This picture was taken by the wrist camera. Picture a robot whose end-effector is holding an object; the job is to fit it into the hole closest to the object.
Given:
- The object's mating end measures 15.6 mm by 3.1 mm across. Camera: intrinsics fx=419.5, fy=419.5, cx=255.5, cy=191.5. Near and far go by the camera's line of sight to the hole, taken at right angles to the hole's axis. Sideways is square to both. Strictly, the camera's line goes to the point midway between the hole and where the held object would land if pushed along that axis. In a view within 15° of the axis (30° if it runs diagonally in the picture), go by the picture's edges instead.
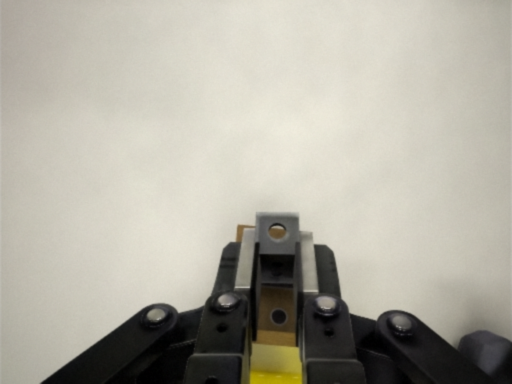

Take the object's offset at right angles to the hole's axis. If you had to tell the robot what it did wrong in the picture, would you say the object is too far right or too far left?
I'd say it's too far left.
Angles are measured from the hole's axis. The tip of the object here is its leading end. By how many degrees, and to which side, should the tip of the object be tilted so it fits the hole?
8° to the left
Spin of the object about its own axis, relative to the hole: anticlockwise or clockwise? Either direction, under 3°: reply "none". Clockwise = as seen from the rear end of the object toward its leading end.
none
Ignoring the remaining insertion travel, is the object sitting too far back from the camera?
No.
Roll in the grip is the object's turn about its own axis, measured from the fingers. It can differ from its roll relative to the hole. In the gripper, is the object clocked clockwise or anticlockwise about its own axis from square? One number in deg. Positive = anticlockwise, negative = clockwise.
0
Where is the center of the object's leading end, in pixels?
(276, 279)
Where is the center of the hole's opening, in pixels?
(280, 280)
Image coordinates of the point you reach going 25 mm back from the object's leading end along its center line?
(277, 252)
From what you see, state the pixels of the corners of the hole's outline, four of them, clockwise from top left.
(258, 271), (302, 276), (302, 289), (257, 284)
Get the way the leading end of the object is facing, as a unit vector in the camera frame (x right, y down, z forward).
[0.04, 0.55, 0.83]
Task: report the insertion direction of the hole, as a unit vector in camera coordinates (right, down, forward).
[-0.11, 0.54, 0.83]
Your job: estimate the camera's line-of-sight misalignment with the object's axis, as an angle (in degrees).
22°
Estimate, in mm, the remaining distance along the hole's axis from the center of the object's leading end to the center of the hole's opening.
2.5 mm
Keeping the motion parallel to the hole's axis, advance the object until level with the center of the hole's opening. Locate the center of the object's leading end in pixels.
(276, 281)
